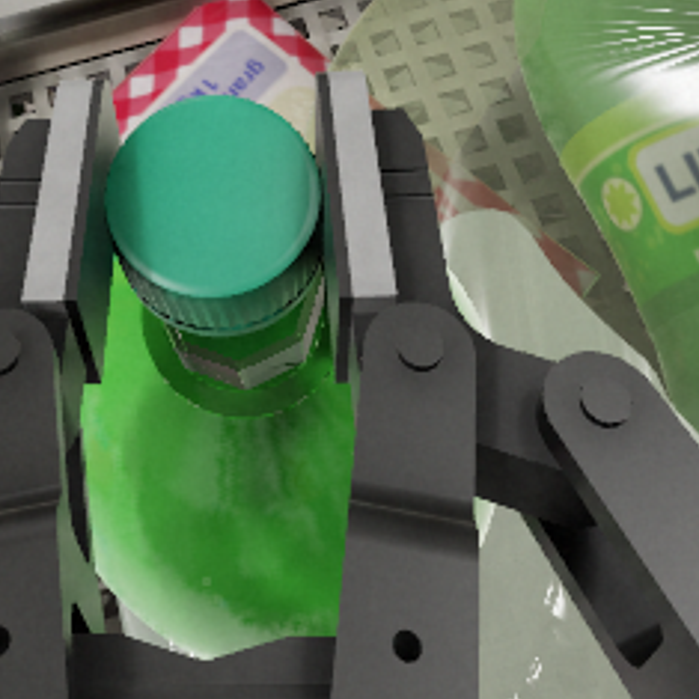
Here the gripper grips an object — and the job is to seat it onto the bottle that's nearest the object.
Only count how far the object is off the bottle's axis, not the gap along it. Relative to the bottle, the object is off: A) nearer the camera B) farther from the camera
B
